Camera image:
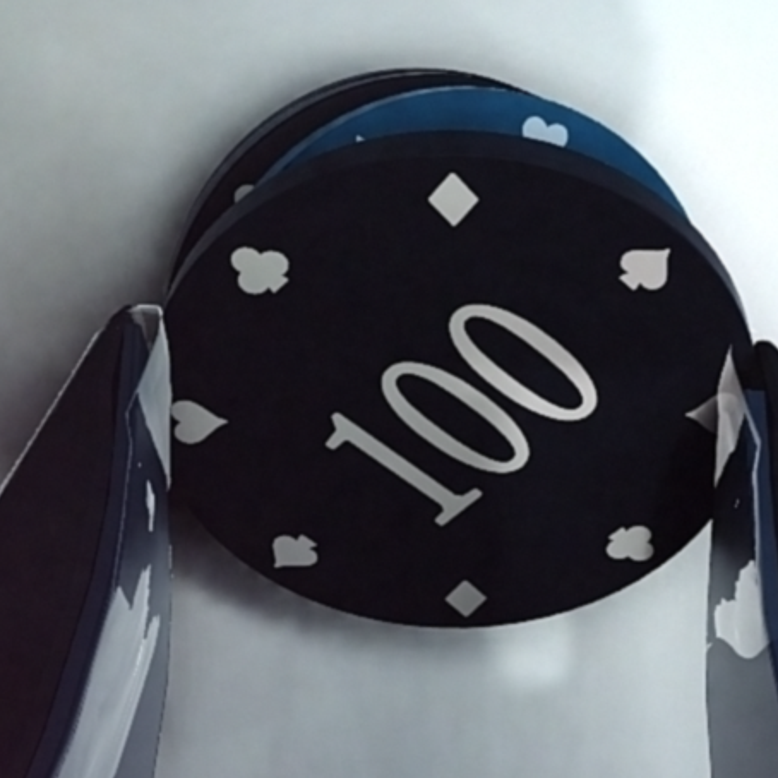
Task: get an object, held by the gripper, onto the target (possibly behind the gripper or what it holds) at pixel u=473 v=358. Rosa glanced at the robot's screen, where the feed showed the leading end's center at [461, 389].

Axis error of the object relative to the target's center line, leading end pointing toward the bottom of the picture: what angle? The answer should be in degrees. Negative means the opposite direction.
-23.0
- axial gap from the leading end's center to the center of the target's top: 9 mm

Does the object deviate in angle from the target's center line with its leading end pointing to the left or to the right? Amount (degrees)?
16.0 deg right

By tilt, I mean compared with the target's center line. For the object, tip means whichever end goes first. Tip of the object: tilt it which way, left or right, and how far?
16.0° to the left

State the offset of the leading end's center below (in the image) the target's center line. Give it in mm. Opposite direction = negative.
0
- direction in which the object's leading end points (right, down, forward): [-0.09, -0.57, 0.82]
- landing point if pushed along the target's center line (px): [425, 356]
